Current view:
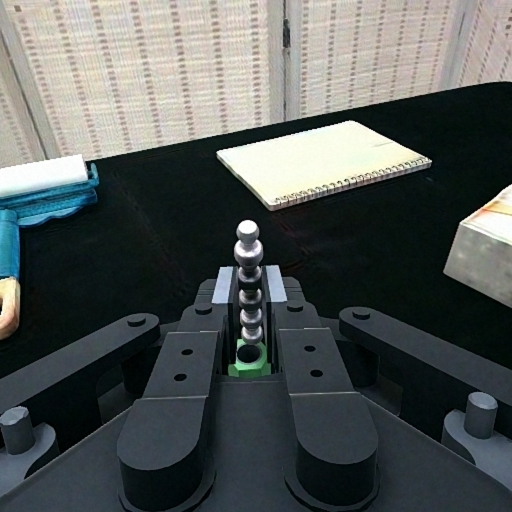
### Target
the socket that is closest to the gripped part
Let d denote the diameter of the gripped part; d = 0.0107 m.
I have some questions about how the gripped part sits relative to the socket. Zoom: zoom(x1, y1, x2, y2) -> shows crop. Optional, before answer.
zoom(190, 260, 320, 390)
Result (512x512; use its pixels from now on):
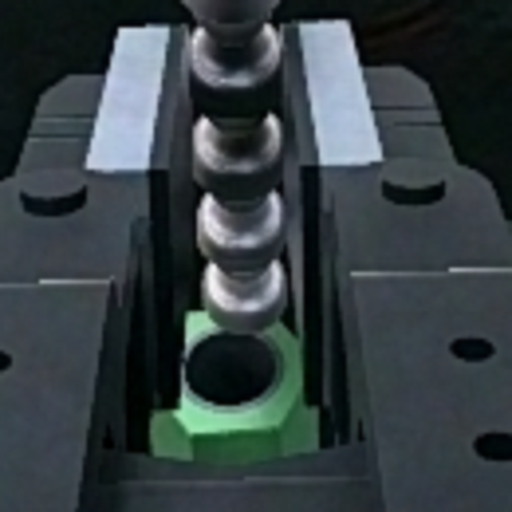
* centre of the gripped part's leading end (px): [245, 297]
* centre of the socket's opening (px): [230, 367]
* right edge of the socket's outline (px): [276, 364]
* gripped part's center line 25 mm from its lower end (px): [240, 193]
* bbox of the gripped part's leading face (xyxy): [203, 260, 287, 336]
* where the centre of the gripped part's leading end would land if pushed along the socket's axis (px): [247, 332]

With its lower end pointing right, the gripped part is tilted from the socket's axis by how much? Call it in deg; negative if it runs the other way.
0

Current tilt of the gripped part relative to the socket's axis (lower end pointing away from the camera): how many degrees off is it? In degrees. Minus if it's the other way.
13

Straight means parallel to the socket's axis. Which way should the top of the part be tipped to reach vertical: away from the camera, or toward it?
away

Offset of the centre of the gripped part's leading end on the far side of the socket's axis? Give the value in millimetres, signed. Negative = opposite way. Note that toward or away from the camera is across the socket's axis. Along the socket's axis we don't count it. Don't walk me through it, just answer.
5.4

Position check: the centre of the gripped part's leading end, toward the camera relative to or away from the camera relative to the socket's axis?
away
